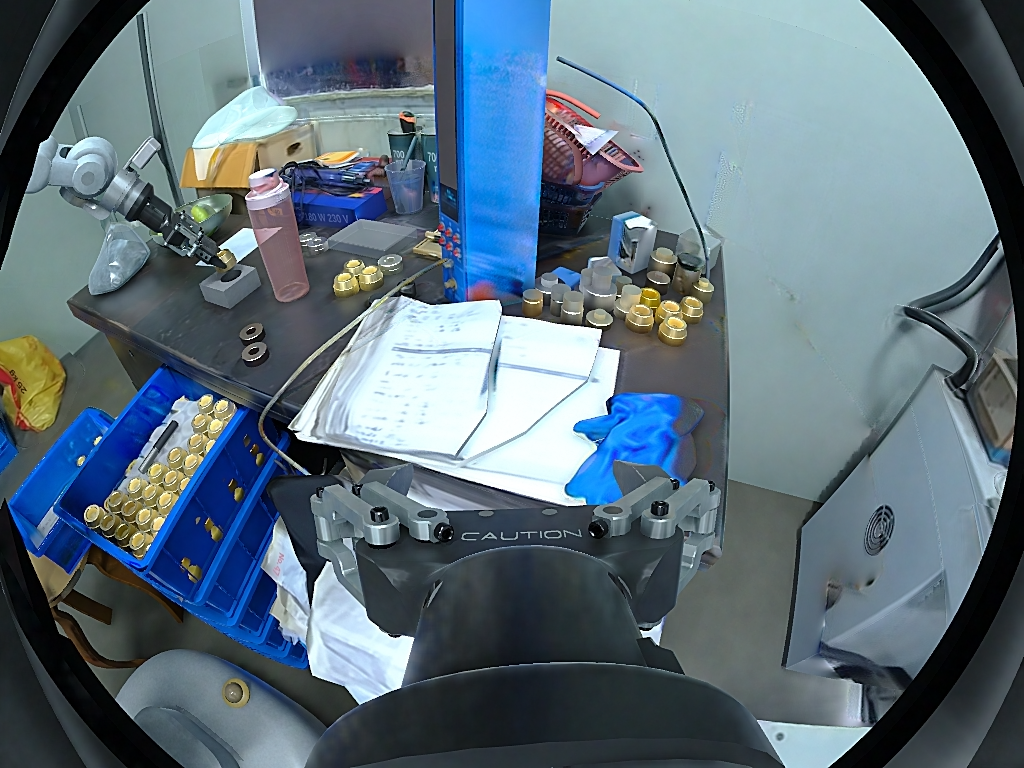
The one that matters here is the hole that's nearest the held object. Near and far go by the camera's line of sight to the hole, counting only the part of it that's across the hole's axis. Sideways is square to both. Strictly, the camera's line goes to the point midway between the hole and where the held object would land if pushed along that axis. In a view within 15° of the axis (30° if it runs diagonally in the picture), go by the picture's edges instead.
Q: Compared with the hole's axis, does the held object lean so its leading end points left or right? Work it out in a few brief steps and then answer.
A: Leading end at (227, 266)
20 mm back along its center line: (222, 257)
If it were straight, that would be at (223, 256)
The difference has a component of 1.8 px left
At about 0.57 px/mm, that's 1.8 / 0.57 = 3.2 mm
Its tail end leans asin(3.2 / 20) = 9° that way, so its leading end points right
Answer: right

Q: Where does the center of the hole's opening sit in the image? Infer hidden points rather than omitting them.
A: (231, 275)

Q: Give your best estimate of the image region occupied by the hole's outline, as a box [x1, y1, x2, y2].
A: [220, 269, 241, 282]

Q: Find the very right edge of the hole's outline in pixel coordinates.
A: (241, 271)

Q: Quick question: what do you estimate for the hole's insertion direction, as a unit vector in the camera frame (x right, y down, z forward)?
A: [-0.02, 0.72, 0.70]

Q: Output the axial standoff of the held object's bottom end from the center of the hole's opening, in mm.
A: 18.4 mm

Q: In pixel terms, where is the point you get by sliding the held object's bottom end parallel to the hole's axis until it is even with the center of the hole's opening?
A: (230, 275)

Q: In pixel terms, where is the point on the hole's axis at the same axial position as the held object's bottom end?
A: (227, 266)
